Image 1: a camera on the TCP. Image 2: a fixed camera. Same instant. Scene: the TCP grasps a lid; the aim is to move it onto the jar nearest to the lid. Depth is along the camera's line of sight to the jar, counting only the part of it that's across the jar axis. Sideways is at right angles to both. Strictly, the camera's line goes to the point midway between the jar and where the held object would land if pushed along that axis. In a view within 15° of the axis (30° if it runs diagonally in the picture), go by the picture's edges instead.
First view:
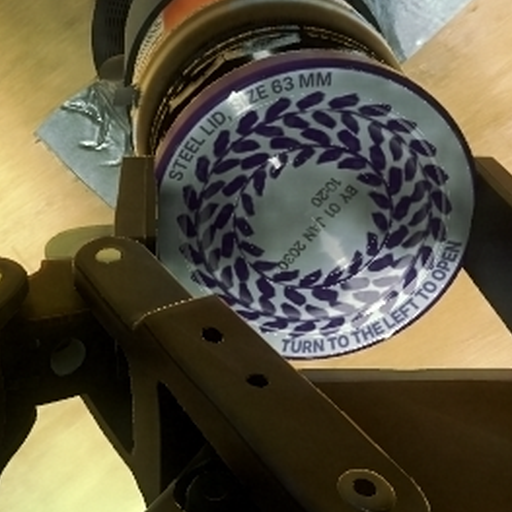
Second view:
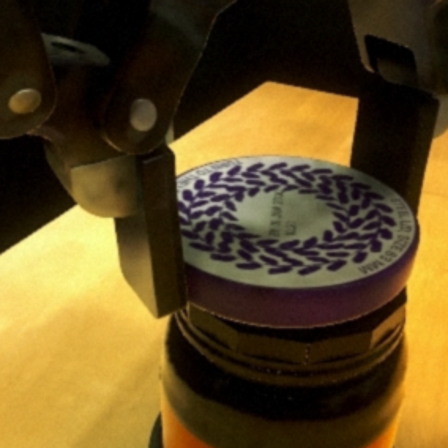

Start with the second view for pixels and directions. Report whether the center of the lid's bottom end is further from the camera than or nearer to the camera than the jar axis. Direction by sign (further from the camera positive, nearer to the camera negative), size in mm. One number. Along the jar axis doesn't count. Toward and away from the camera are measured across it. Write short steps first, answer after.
The second view: leading end at [283, 244], jar at [294, 265]
The first view: leading end at [303, 200], jar at [291, 177]
Let g be the gap along the axis, d the offset away from the second view's camera, and s the offset to the right in the second view
s ≈ -3.3 mm
In the second view it looks 5.1 mm out along the axis: 0.83 g + 0.55 d + 0.01 s = 5.1
In the first view it looks 0.4 mm across the axis (right is positive): -0.89 d - 0.46 s = 0.4
Solving: g = 5.4 mm, d = 1.3 mm
So: 1.3

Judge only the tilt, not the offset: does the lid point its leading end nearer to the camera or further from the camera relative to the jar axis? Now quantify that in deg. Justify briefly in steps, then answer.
If it were straight, the lid would be seen about 59° from end-on
It's seen about 58° from end-on
Its rear end leans 59 - 58 = 1° nearer to the camera, so its leading end points further from the camera
So: 1 deg further

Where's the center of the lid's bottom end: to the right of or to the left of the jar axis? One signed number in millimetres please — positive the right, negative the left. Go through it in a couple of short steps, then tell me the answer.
Leading end at [283, 244], jar at [294, 265]
Gap along the axis ≈ 5.4 mm
Pushed straight on, it lands at [281, 261]
Its miss has a component of 12.8 px to the left
Scale that way ≈ 3.87 px/mm
Offset = 12.8 / 3.87 = 3.3 mm
So: -3.3

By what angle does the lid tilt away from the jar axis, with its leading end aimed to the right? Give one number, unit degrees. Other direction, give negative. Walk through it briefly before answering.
Leading end at [283, 244]
10 mm back along its center line: [285, 209]
If it were straight, that would be at [285, 209]
The difference has a component of 0.7 px to the left
At about 4.1 px/mm, that's 0.7 / 4.1 = 0.2 mm
Its rear end leans asin(0.2 / 10) = 1° that way, so its leading end points to the right
So: 1
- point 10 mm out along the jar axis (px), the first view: [299, 196]
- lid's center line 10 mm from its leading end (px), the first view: [314, 221]
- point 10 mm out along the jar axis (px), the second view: [297, 232]
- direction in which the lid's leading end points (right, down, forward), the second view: [-0.07, 0.81, 0.58]
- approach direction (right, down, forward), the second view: [-0.08, 0.82, 0.56]
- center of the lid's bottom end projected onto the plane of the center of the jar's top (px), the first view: [299, 190]
